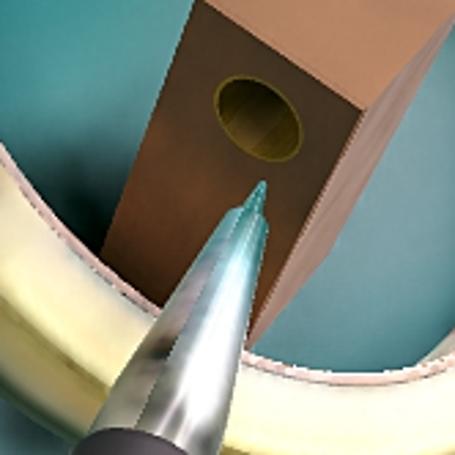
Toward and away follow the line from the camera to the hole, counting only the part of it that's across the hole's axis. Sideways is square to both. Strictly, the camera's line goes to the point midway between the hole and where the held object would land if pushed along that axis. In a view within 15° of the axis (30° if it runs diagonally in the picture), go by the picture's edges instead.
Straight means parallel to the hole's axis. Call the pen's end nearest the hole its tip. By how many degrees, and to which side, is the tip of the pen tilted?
14.7° to the left
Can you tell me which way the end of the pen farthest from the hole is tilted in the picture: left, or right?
Right
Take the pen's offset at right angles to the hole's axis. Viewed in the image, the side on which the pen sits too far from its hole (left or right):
Right
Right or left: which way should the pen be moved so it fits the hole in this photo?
left
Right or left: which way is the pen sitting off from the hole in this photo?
right
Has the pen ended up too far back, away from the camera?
No
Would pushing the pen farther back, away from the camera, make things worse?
No
